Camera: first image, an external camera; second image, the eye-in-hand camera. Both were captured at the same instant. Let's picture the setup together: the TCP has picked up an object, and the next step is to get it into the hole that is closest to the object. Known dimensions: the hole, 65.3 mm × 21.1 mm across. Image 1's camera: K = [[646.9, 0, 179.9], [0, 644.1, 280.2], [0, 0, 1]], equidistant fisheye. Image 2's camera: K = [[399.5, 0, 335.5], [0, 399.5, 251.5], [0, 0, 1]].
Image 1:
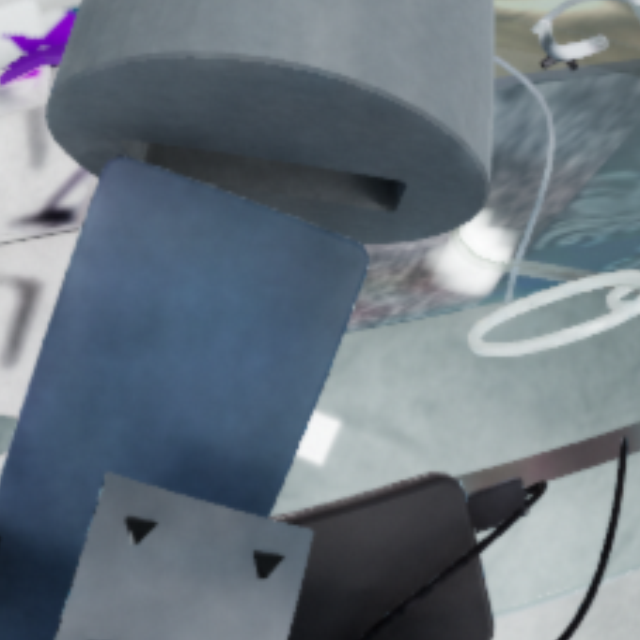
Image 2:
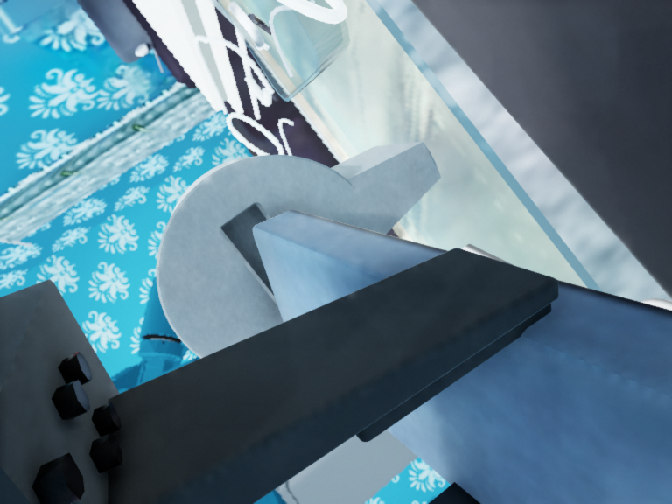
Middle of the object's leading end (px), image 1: (241, 199)
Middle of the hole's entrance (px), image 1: (262, 175)
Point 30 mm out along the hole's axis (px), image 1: (238, 299)
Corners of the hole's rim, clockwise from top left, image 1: (119, 139), (408, 182), (394, 213), (140, 172)
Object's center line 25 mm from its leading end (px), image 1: (204, 300)
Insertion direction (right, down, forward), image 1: [0.21, -0.96, 0.18]
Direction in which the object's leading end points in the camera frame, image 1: [0.34, -0.94, -0.06]
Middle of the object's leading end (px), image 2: (290, 282)
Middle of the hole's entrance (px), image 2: (281, 272)
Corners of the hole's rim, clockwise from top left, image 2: (216, 229), (257, 200), (337, 310), (302, 337)
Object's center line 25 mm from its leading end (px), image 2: (321, 299)
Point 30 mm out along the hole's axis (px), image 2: (296, 292)
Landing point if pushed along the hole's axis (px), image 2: (287, 278)
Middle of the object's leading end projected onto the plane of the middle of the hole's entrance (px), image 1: (246, 174)
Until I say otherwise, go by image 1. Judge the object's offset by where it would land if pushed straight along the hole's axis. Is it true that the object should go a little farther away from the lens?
No
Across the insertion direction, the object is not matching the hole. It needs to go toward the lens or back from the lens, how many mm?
Toward the lens, 1.3 mm.
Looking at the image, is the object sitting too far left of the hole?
Yes
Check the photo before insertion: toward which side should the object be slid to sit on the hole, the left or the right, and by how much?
The right, 3.8 mm
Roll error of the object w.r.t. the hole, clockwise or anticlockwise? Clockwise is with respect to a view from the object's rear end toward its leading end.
Clockwise
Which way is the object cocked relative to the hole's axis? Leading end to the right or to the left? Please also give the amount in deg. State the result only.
8° right
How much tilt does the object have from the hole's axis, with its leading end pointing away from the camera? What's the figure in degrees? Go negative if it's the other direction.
-13
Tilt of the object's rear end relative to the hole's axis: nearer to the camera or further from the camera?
Further
